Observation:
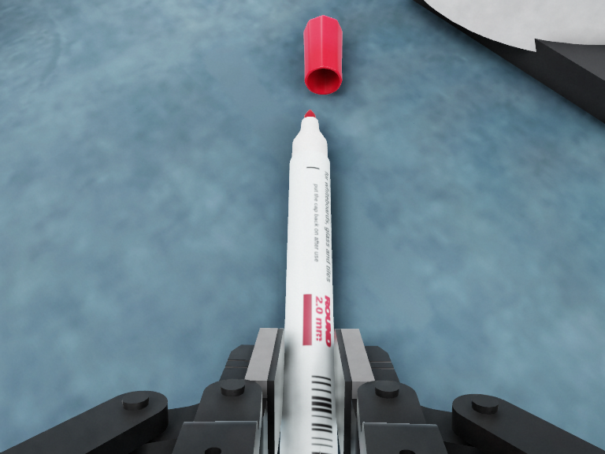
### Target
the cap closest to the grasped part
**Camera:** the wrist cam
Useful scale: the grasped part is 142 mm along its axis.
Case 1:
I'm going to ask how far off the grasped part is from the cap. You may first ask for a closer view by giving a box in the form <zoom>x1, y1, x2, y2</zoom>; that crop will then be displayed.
<zoom>180, 40, 360, 220</zoom>
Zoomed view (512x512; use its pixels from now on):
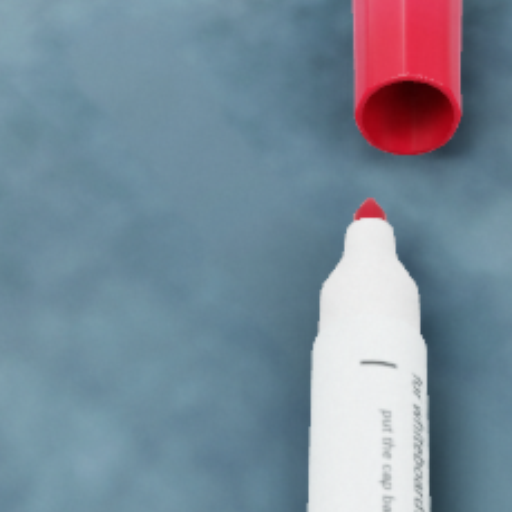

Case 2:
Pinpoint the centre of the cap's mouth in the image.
(407, 117)

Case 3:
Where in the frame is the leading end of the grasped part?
(370, 202)

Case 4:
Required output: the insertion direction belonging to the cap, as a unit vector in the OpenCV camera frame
[0.02, -0.84, 0.54]

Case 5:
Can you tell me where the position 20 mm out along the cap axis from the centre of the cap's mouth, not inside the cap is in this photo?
(408, 218)

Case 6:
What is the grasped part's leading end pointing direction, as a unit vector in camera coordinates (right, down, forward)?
[0.01, -0.84, 0.55]

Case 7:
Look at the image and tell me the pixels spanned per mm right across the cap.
6.9

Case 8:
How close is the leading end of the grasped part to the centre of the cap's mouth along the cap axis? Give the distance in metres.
0.0185 m

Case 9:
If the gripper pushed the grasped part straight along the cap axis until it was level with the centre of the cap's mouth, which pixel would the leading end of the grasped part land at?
(371, 108)

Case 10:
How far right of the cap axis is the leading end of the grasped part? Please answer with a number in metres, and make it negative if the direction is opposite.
-0.0053

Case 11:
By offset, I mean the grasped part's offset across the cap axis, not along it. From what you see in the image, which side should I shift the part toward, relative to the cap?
The right

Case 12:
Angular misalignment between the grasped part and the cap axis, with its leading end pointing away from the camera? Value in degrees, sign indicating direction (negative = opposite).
0

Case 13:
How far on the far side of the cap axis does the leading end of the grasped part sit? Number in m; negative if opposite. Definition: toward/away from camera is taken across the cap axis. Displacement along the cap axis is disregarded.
-0.0016
